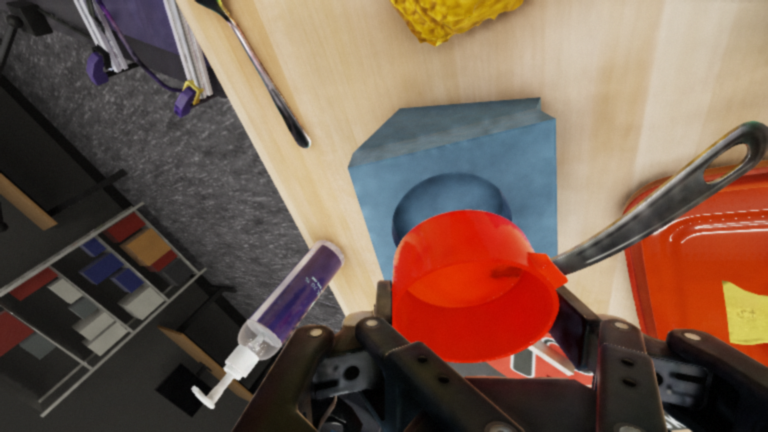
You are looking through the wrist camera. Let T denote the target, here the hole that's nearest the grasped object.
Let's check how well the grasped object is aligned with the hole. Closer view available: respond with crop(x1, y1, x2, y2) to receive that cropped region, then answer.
crop(290, 120, 550, 380)
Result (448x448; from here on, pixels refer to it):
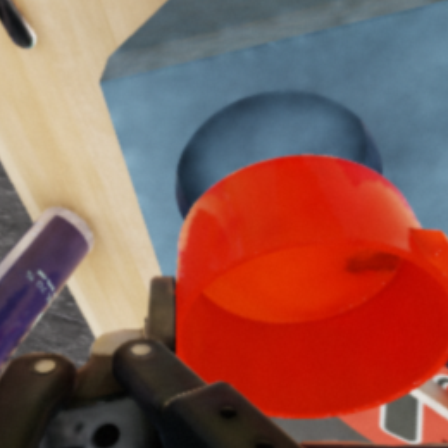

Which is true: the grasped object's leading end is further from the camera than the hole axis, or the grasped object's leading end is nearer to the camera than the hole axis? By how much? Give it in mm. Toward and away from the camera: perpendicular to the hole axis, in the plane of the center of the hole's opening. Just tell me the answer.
1.0 mm nearer

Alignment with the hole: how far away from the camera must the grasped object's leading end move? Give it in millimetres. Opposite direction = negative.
1.0

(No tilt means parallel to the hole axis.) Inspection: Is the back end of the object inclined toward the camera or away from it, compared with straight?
The back end is inclined 7° away from the camera.

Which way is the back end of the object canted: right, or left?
It's canted left.

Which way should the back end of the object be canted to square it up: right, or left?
It should be canted right.

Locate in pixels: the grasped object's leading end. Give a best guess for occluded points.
(293, 245)

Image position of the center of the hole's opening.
(277, 186)

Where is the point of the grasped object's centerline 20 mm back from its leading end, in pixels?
(303, 295)

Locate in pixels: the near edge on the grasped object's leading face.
(267, 156)

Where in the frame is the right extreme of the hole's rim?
(381, 159)

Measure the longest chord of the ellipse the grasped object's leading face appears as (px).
234

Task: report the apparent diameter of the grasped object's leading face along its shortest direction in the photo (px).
165

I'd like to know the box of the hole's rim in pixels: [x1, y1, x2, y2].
[175, 90, 382, 267]

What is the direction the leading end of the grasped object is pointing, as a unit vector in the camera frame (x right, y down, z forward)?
[0.04, -0.59, 0.81]

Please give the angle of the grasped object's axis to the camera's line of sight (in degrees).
45

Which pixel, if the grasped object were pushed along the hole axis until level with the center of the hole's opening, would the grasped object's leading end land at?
(276, 184)

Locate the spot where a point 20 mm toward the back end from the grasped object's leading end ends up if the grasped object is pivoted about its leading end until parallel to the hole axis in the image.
(305, 289)
